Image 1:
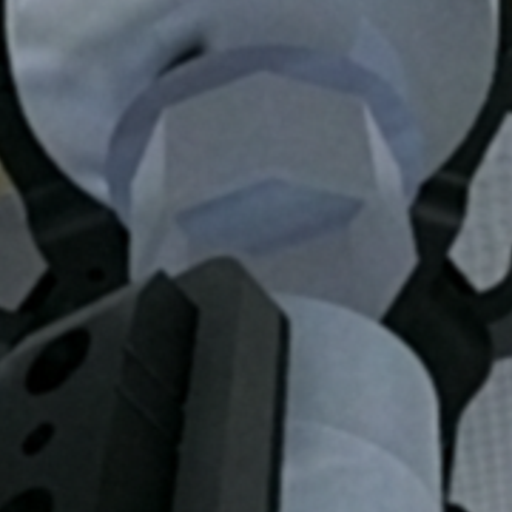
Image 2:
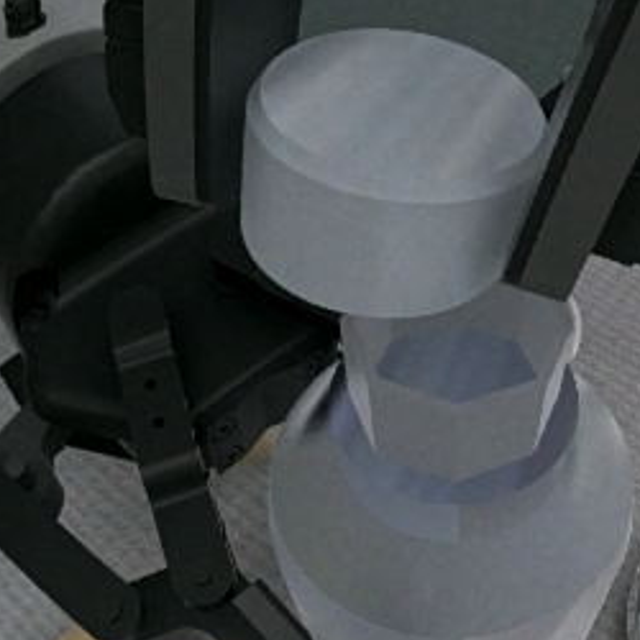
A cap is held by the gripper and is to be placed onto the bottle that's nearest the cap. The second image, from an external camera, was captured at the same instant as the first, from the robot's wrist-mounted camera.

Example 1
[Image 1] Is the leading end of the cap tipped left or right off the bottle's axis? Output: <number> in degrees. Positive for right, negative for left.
+7
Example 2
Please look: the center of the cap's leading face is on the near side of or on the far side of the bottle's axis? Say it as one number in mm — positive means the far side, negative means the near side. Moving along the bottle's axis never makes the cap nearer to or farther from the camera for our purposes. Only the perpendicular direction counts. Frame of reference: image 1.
+14
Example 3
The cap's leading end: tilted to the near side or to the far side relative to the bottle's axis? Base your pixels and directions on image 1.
far side
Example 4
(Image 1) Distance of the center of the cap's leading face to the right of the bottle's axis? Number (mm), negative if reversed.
-1
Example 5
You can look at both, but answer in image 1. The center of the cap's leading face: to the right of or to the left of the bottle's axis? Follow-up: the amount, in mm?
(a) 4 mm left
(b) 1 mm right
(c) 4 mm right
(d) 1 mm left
d
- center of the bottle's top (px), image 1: [274, 272]
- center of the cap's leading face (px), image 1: [272, 416]
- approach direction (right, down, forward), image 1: [-0.09, -0.62, 0.78]
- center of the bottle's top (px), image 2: [457, 319]
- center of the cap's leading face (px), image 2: [378, 217]
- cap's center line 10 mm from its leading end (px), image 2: [393, 146]
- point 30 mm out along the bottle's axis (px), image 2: [474, 77]
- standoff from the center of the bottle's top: 6 mm
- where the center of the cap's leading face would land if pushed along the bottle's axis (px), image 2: [380, 254]
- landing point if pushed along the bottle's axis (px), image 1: [268, 370]
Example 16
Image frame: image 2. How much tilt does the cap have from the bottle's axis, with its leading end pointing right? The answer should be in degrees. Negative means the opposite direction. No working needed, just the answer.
-10
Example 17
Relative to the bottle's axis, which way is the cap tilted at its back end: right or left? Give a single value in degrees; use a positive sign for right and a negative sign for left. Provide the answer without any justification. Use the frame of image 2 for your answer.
+10
